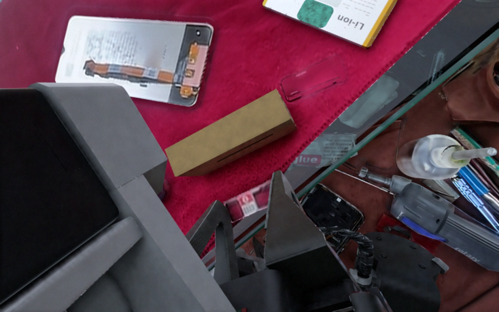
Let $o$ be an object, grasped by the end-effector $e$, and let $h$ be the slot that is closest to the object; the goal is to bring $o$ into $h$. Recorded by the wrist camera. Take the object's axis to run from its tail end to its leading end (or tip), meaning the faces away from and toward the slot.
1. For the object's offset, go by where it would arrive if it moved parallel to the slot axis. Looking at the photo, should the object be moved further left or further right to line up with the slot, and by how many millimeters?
Further right, 7.2 mm
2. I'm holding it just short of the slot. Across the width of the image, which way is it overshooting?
To the left.
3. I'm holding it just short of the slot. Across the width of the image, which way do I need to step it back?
To the right.
